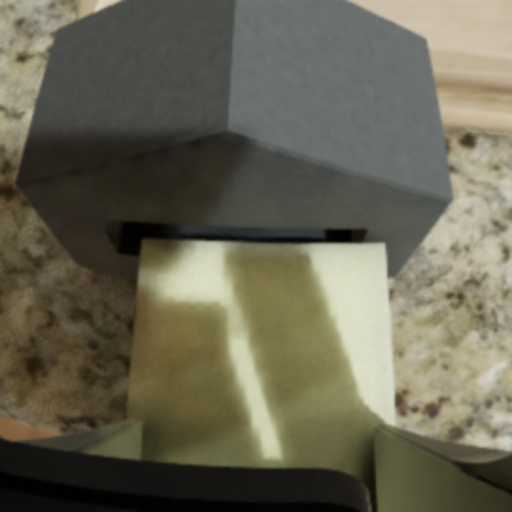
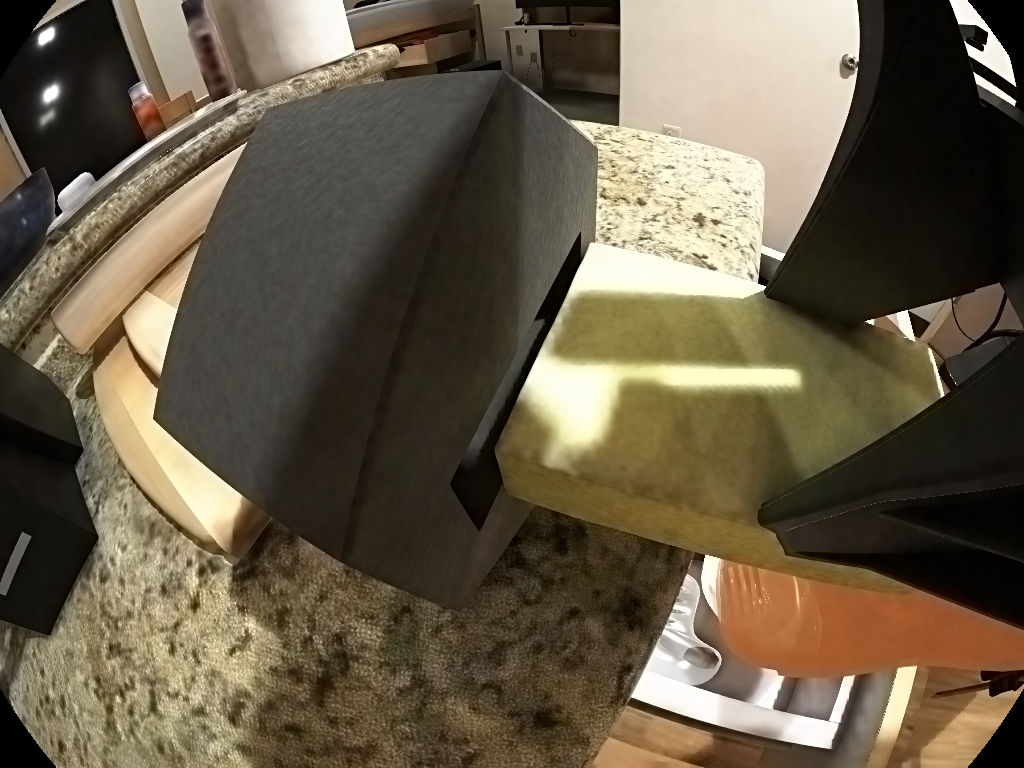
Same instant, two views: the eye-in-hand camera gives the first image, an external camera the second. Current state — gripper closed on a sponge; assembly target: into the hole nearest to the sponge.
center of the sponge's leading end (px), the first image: (263, 254)
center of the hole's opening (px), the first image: (233, 245)
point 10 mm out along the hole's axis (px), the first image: (231, 278)
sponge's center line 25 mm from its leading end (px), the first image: (261, 338)
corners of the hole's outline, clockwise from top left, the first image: (97, 219), (369, 228), (352, 262), (118, 254)
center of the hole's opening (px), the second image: (535, 368)
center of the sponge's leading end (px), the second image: (552, 355)
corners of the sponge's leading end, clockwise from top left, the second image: (589, 240), (586, 302), (504, 495), (491, 448)
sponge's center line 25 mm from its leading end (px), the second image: (651, 381)
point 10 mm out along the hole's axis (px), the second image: (577, 379)
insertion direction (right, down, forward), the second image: [-0.92, -0.26, 0.30]
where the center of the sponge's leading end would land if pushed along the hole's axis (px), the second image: (548, 354)
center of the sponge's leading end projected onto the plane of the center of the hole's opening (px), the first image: (263, 251)
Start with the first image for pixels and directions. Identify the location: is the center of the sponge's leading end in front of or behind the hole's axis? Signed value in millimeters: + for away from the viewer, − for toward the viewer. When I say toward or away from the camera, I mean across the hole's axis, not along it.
4.7
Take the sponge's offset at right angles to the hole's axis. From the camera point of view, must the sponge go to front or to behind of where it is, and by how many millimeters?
To front, 4.7 mm
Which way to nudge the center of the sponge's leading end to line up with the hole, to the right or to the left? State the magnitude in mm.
left, 8.6 mm
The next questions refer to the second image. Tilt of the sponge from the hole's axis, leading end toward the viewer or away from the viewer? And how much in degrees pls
toward, 1°
